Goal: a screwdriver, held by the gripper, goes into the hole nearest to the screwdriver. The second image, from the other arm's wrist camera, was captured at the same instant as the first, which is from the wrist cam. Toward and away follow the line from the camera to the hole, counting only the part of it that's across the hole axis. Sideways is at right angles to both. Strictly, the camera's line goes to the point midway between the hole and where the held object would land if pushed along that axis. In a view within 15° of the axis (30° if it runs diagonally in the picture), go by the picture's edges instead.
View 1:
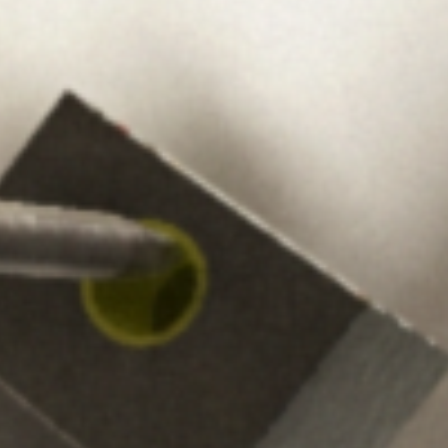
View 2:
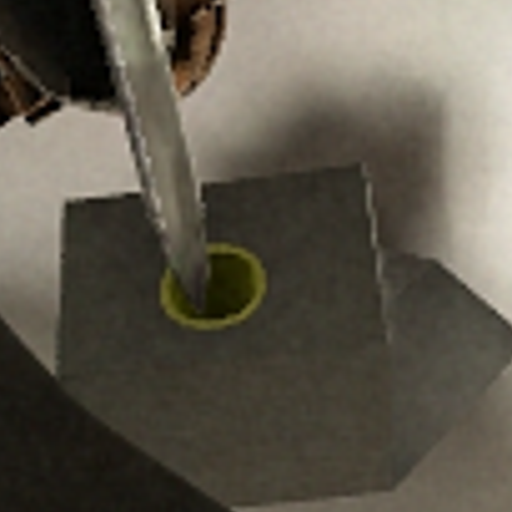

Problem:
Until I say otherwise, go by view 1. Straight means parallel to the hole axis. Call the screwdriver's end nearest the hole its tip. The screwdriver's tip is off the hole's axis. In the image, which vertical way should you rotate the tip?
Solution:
Down

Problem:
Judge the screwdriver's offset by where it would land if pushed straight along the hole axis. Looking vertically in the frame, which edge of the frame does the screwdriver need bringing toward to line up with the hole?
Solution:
The bottom edge

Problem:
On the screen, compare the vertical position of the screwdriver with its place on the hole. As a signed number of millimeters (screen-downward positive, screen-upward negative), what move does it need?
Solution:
+3.8 mm

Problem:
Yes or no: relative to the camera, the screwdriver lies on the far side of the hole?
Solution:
No

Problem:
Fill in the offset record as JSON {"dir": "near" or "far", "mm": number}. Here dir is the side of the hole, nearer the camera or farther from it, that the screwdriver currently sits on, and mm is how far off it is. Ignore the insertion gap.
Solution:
{"dir": "near", "mm": 1.9}
